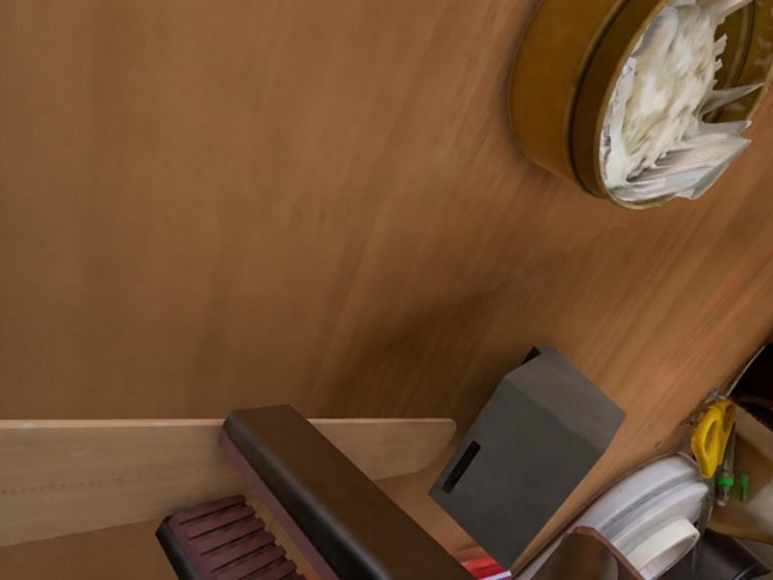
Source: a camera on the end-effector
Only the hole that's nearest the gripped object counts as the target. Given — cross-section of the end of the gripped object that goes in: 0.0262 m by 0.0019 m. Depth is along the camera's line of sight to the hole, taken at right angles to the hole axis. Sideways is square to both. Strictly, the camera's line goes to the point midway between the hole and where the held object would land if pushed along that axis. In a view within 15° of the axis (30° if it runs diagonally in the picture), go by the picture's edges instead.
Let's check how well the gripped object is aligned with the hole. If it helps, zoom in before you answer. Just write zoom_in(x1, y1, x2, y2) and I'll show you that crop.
zoom_in(330, 310, 600, 580)
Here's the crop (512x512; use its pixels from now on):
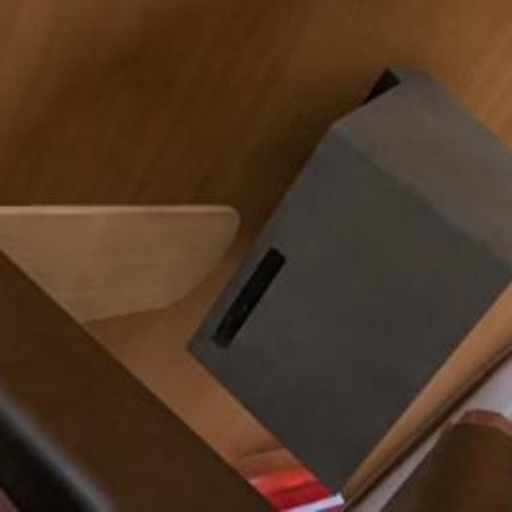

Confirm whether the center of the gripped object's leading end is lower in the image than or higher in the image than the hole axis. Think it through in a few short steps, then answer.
Leading end at [219, 254], hole at [247, 299]
Gap along the axis ≈ 1.9 mm
Pushed straight in, it lands at [224, 251]
Its miss has a component of 52.4 px up in the image
Scale that way ≈ 4.94 px/mm
Offset = 52.4 / 4.94 = 10.6 mm
Answer: Higher

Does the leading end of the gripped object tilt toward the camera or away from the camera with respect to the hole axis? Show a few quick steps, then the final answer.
Leading end at [219, 254]
50 mm back along its center line: [87, 266]
If it were straight, that would be at [80, 354]
The difference has a component of 45.2 px toward the camera
At about 4.38 px/mm, that's 45.2 / 4.38 = 10.3 mm
Its rear end leans asin(10.3 / 50) = 12° that way, so its leading end points away from the camera
Answer: Away

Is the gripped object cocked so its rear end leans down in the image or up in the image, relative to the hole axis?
Up
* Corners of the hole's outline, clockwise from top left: [271, 245], [287, 259], [224, 352], [209, 337]
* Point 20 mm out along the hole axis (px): [201, 338]
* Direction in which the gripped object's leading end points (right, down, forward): [0.55, 0.22, 0.81]
